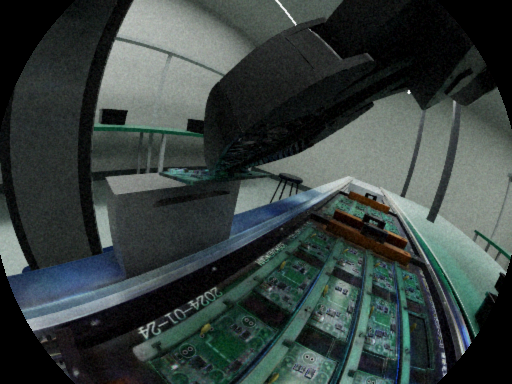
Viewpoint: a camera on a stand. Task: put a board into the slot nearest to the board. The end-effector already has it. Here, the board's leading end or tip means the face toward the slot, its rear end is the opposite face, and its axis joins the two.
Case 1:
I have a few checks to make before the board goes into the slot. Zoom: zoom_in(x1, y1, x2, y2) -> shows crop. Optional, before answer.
zoom_in(80, 100, 260, 280)
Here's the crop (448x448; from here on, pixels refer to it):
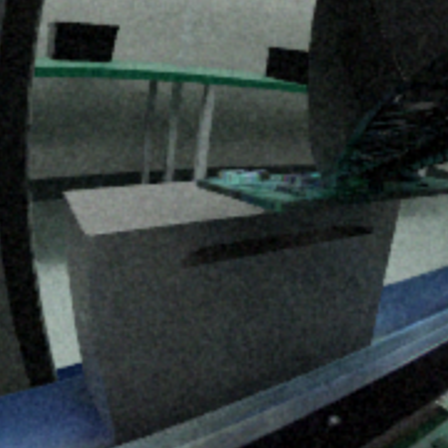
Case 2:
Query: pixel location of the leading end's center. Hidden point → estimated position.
x=309, y=172
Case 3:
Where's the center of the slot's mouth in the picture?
x=292, y=240
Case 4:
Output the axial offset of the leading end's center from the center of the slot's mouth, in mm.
1.9
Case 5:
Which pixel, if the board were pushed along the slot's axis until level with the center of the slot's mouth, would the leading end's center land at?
x=305, y=170
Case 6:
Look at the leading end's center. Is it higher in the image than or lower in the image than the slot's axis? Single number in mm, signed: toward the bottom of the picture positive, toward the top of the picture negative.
-18.1
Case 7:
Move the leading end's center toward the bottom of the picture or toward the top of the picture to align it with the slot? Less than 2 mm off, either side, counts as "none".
Down
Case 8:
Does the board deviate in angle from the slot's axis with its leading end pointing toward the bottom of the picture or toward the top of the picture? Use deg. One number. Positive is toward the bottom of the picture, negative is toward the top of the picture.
8
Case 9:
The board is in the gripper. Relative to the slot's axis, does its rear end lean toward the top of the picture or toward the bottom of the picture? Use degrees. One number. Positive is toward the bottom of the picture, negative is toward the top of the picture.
-8
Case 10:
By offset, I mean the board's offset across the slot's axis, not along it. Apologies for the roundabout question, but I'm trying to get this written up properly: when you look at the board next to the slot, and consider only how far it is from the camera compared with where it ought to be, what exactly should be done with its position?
Move it farther from the camera
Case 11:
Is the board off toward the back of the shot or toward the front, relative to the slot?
Toward the front
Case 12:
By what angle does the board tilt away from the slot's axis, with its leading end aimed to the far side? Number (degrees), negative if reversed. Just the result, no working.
4
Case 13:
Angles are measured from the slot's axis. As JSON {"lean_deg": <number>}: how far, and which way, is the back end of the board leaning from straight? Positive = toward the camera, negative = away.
{"lean_deg": 4}
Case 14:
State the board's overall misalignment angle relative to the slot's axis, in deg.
9
